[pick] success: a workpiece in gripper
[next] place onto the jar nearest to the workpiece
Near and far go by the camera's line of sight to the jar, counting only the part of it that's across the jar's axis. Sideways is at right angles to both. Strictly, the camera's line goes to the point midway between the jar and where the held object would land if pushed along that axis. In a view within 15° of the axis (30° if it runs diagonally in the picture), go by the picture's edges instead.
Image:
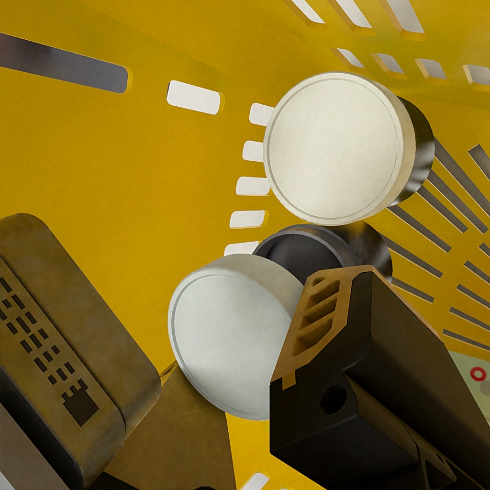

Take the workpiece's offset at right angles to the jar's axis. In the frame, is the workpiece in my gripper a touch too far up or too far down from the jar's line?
down
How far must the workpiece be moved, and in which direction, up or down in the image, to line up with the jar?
5.2 mm up
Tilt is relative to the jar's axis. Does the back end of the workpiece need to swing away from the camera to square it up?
No
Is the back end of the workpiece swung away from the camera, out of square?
Yes
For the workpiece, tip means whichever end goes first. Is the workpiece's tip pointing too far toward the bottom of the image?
No
